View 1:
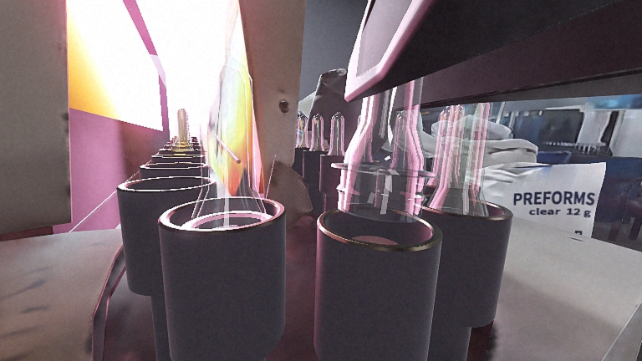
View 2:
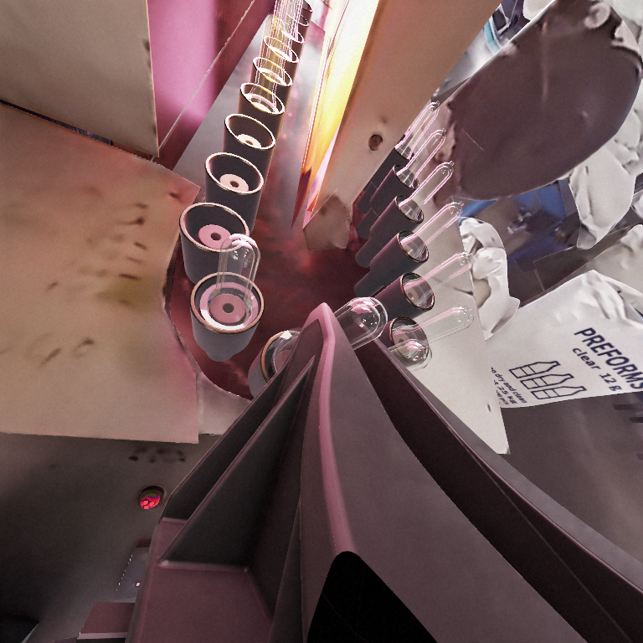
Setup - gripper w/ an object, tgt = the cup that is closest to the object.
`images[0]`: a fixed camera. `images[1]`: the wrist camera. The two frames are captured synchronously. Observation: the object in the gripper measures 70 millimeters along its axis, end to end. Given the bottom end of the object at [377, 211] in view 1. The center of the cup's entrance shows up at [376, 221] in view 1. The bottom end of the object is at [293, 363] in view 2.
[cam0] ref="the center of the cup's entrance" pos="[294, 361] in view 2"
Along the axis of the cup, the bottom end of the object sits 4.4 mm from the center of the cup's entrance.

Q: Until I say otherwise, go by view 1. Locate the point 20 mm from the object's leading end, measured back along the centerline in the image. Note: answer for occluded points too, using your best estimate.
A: [385, 147]

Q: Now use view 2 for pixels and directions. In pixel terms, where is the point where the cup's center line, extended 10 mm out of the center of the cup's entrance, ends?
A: [300, 357]

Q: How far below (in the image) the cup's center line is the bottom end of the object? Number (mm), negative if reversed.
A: +2.1

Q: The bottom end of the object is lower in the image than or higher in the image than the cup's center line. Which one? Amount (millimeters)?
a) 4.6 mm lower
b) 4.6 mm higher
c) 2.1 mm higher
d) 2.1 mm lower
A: d

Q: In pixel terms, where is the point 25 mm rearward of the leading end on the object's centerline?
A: [315, 349]

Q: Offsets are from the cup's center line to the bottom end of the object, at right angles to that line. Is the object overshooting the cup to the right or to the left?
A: left

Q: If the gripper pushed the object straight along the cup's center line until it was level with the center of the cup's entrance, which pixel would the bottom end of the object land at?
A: [291, 365]

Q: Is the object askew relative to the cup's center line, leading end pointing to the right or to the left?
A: left

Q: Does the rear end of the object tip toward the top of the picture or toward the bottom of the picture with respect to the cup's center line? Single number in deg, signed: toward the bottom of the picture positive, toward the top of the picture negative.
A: -1

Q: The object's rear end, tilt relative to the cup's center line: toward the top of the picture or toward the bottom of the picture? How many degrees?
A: 1° up

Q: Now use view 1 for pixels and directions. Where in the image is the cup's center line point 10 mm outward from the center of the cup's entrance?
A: [378, 191]

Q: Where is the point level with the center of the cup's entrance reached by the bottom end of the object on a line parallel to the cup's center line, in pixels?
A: [376, 224]

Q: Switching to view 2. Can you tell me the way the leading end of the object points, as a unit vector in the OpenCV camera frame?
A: [-0.50, 0.40, 0.77]
